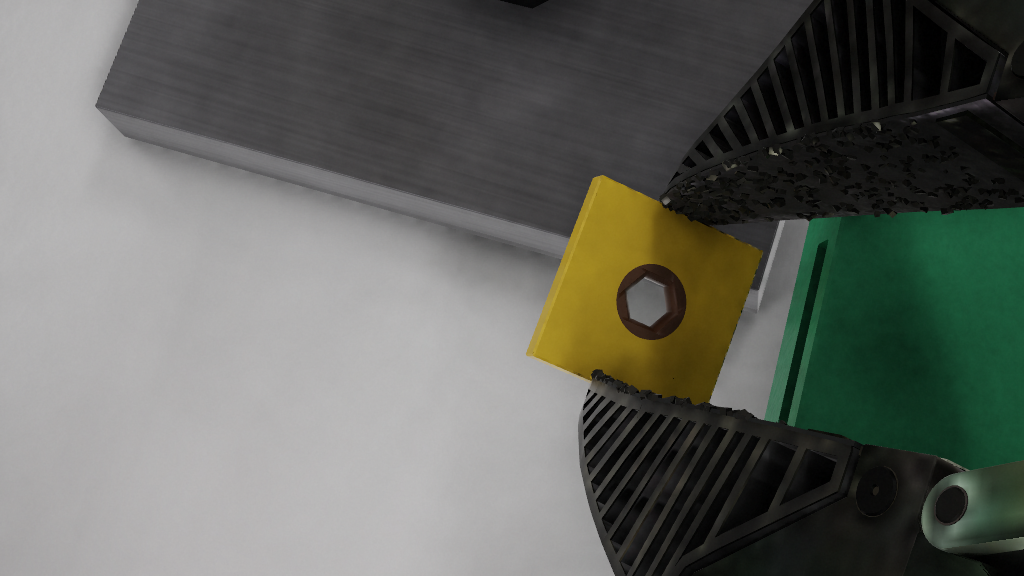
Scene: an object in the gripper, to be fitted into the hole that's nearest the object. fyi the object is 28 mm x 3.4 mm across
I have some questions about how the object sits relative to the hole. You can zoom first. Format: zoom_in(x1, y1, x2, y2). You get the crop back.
zoom_in(450, 150, 830, 530)
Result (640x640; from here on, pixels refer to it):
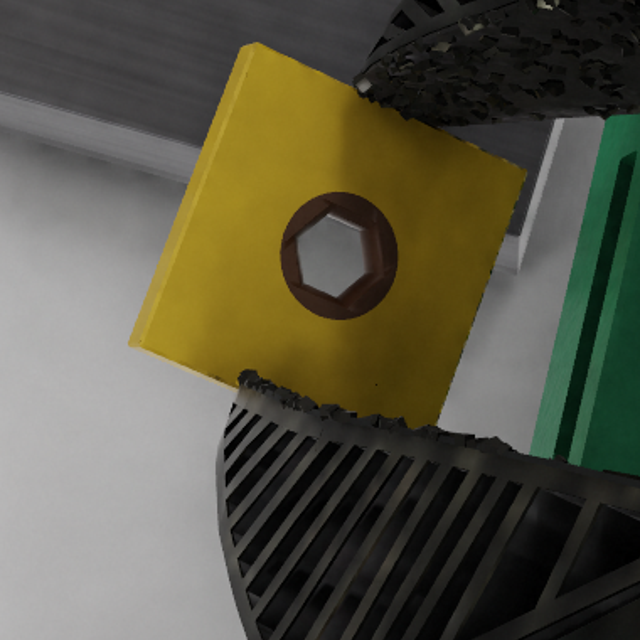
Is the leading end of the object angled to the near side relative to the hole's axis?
no
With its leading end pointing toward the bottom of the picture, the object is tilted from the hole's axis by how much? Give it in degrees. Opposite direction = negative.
6
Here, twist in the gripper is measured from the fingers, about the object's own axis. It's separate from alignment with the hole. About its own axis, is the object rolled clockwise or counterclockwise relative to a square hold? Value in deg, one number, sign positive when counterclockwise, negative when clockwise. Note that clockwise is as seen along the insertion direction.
-1
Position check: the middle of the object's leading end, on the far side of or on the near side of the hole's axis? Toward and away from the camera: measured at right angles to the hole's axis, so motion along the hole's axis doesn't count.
far side
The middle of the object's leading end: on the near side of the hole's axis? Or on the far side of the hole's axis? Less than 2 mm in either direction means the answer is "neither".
far side
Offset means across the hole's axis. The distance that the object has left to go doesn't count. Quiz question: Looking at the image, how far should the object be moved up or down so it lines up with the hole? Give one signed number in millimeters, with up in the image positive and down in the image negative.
+4.0 mm
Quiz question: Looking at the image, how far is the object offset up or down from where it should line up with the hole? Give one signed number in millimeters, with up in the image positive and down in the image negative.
-4.0 mm
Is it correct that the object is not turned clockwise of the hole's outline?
No
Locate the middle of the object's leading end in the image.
[468, 317]
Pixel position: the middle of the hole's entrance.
[594, 308]
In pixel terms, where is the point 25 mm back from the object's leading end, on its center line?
[221, 206]
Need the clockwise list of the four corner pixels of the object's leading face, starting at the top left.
[512, 172], [530, 170], [422, 468], [405, 466]
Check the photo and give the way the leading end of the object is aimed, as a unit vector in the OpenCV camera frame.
[0.88, 0.39, 0.28]
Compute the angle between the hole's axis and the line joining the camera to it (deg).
72°
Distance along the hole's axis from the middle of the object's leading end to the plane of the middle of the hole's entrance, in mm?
8.8 mm
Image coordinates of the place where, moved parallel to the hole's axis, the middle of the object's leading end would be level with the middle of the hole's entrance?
[561, 346]
